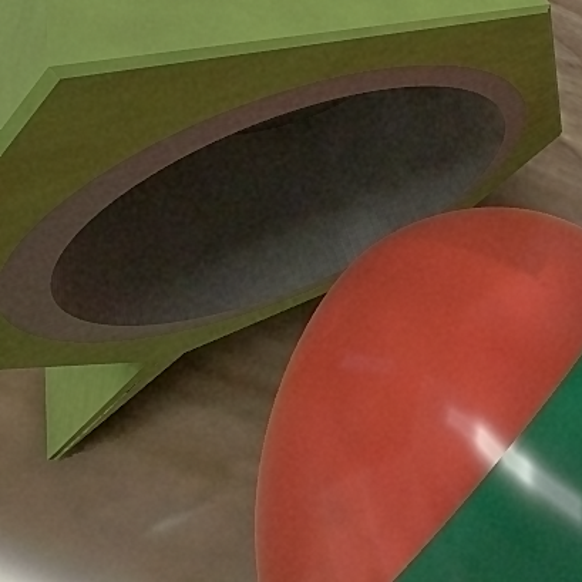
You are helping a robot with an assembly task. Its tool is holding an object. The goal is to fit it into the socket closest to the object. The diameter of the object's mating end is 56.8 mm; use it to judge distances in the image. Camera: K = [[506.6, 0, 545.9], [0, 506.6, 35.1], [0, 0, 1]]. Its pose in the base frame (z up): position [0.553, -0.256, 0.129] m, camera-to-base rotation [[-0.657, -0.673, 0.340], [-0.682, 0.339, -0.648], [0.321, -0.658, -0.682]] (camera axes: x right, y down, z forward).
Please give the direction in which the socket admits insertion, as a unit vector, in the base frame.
[0.98, -0.22, 0.00]
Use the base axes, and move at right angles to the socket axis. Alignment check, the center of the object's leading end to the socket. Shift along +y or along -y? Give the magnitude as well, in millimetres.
+y, 3.6 mm
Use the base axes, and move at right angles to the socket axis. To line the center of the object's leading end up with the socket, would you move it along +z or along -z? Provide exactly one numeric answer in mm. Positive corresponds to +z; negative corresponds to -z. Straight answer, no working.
3.2
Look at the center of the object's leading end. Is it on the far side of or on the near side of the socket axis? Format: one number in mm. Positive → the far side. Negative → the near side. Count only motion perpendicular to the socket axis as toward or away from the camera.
3.7
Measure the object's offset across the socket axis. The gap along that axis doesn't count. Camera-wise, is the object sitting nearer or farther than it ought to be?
farther
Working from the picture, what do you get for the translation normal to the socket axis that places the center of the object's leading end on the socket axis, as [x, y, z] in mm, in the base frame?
[0.8, 3.6, 3.2]
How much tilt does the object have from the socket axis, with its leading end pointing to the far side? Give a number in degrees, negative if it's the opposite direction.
-3
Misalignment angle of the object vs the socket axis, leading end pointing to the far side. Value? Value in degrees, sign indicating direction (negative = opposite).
-3
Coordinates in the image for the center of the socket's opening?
(328, 212)
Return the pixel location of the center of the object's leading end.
(366, 253)
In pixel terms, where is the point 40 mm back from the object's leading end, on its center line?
(554, 509)
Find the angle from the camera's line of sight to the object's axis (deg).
77 degrees
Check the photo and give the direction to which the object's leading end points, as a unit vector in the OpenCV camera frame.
[-0.69, -0.67, 0.29]
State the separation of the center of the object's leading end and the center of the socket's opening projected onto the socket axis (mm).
6.8 mm
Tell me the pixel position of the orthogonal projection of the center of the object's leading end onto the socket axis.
(342, 256)
